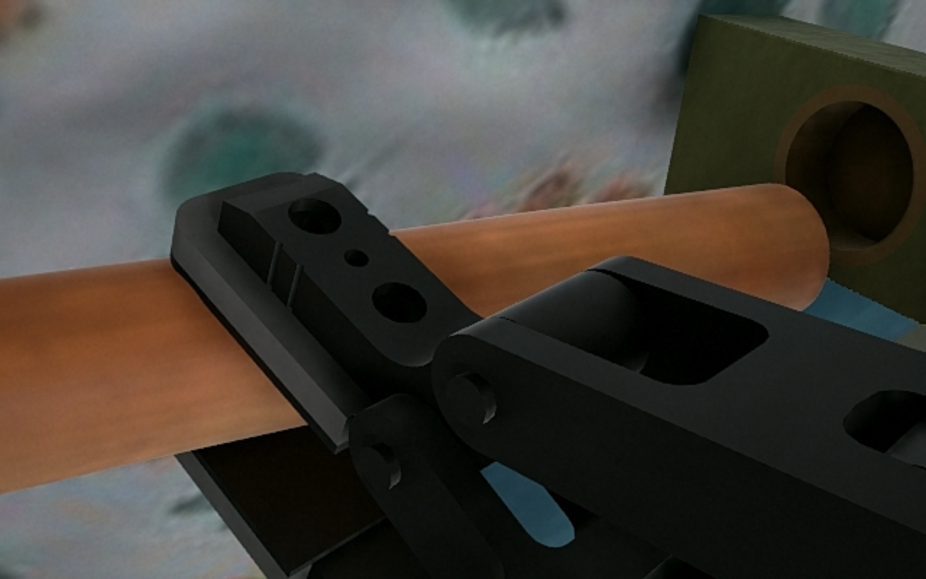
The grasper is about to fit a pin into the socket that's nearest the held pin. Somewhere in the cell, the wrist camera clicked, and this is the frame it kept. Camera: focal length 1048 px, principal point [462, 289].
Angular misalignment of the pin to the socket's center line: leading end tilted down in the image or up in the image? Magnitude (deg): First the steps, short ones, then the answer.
Leading end at [778, 248]
50 mm back along its center line: [573, 284]
If it were straight, that would be at [571, 281]
The difference has a component of 3.8 px down in the image
At about 6.04 px/mm, that's 3.8 / 6.04 = 0.6 mm
Its back end leans asin(0.6 / 50) = 1° that way, so its leading end points up in the image
Final answer: Up, 1°
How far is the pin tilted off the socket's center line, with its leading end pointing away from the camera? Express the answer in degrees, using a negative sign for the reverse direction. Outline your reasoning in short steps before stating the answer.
Leading end at [778, 248]
50 mm back along its center line: [573, 284]
If it were straight, that would be at [571, 281]
The difference has a component of 1.0 px closer to the camera
At about 3.7 px/mm, that's 1.0 / 3.7 = 0.3 mm
Its back end leans asin(0.3 / 50) = 0° that way
Final answer: 0
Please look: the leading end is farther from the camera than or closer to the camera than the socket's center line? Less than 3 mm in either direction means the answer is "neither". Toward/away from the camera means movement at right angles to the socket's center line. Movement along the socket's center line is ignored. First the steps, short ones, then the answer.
Leading end at [778, 248], socket at [845, 176]
Gap along the axis ≈ 15.2 mm
Pushed straight in, it lands at [831, 240]
Its miss has a component of 22.1 px farther from the camera
Scale that way ≈ 4.26 px/mm
Offset = 22.1 / 4.26 = 5.2 mm
Final answer: Farther
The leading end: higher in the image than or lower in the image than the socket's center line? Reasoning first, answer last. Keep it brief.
Leading end at [778, 248], socket at [845, 176]
Gap along the axis ≈ 15.2 mm
Pushed straight in, it lands at [831, 240]
Its miss has a component of 62.2 px down in the image
Scale that way ≈ 5.11 px/mm
Offset = 62.2 / 5.11 = 12.2 mm
Final answer: Lower
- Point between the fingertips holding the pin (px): [243, 320]
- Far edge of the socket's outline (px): [785, 185]
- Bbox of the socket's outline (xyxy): [785, 100, 913, 250]
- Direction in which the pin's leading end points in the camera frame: [0.84, -0.14, 0.53]
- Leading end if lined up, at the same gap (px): [792, 181]
